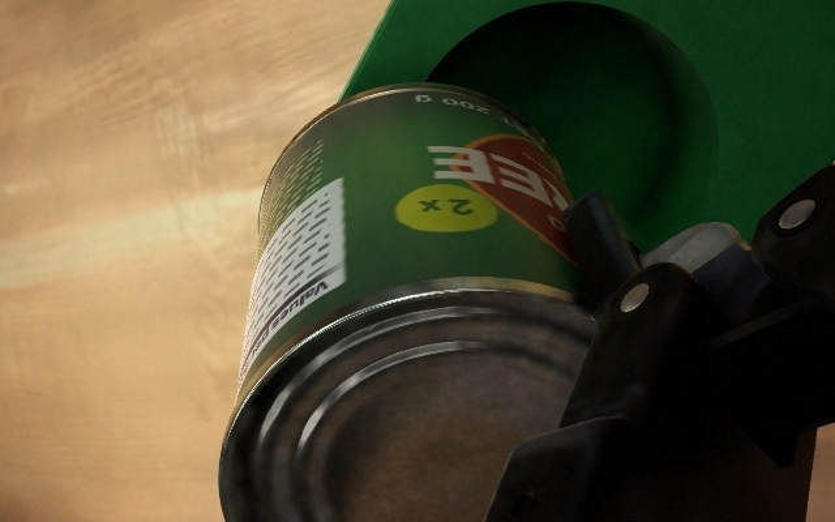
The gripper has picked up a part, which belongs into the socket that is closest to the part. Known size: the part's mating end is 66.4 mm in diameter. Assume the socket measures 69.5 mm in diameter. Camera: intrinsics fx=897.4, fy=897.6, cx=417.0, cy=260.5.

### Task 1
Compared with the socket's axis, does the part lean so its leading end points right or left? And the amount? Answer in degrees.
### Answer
0 deg

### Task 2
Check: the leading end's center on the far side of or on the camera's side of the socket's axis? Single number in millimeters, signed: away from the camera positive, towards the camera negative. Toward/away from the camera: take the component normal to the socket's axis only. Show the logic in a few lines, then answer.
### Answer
Leading end at (415, 230), socket at (559, 166)
Gap along the axis ≈ 8.0 mm
Pushed straight in, it lands at (415, 219)
Its miss has a component of 6.0 px away from the camera
Scale that way ≈ 4.37 px/mm
Offset = 6.0 / 4.37 = 1.4 mm
=> 1.4

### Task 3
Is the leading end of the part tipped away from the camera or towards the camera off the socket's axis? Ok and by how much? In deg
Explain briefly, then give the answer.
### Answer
If it were straight, the part would be seen about 18° from end-on
It's seen about 29° from end-on
Its back end leans 29 - 18 = 11° away from the camera, so its leading end points towards the camera
=> 11 deg towards

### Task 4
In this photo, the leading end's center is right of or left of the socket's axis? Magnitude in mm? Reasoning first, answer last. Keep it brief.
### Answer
Leading end at (415, 230), socket at (559, 166)
Gap along the axis ≈ 8.0 mm
Pushed straight in, it lands at (415, 219)
Its miss has a component of 153.5 px left
Scale that way ≈ 4.56 px/mm
Offset = 153.5 / 4.56 = 33.7 mm
=> 33.7 mm left
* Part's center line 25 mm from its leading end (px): (426, 293)
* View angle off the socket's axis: 17 deg
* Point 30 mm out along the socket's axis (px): (585, 204)
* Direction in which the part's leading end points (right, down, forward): [-0.08, -0.51, 0.85]
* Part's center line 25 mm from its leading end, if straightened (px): (416, 270)
